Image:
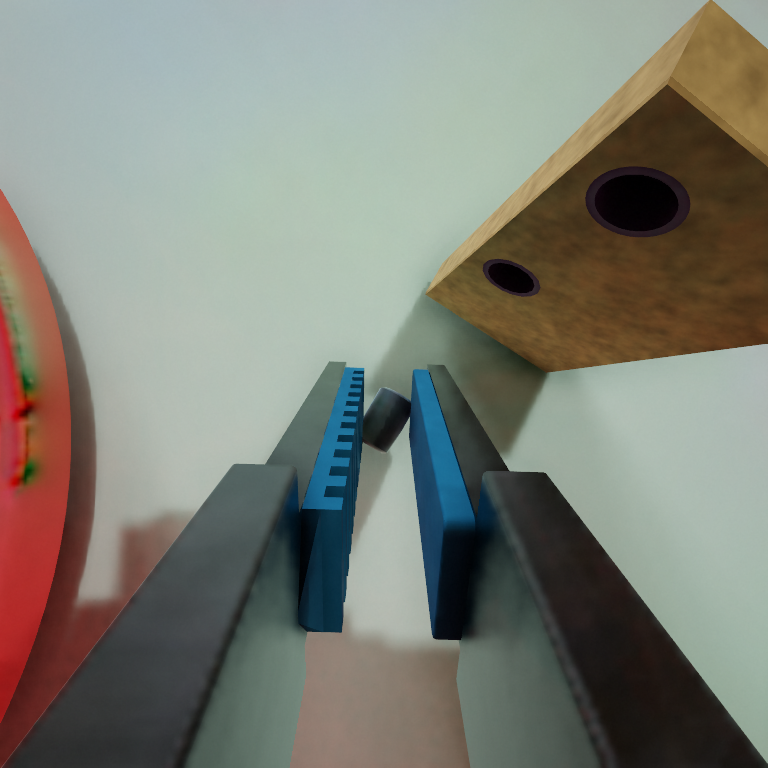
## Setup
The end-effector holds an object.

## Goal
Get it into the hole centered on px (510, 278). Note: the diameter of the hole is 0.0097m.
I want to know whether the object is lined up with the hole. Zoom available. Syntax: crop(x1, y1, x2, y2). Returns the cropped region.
crop(370, 250, 630, 510)
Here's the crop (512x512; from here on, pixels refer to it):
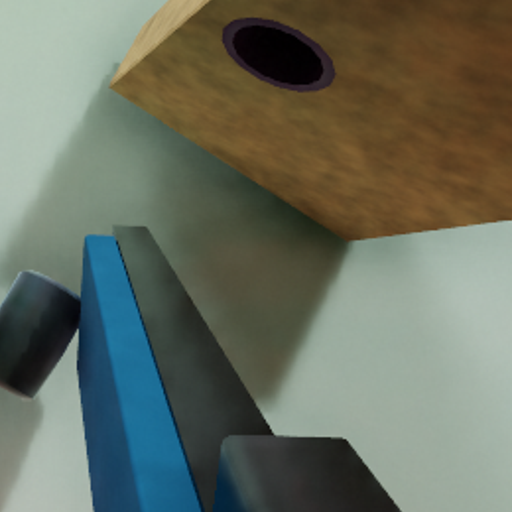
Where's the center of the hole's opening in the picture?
[276, 56]
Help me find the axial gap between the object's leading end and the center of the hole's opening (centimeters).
3.06
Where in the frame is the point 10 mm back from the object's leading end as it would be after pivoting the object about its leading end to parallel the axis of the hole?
[11, 367]
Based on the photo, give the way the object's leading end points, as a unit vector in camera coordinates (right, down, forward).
[0.50, -0.85, 0.14]
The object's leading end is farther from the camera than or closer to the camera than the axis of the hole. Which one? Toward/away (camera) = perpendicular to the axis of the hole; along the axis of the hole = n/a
Farther
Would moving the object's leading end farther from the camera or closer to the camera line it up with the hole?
Closer
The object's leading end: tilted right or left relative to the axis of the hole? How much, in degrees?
1° right
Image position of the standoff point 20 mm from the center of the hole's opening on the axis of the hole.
[187, 222]
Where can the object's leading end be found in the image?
[56, 286]
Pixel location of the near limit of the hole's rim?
[291, 34]
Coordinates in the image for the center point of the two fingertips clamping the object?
[30, 300]
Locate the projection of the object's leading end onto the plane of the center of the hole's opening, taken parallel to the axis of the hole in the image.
[186, 54]
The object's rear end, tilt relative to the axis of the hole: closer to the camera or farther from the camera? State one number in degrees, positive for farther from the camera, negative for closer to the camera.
0
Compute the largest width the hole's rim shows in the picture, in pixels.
97
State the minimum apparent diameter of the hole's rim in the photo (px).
48
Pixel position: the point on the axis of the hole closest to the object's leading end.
[136, 316]
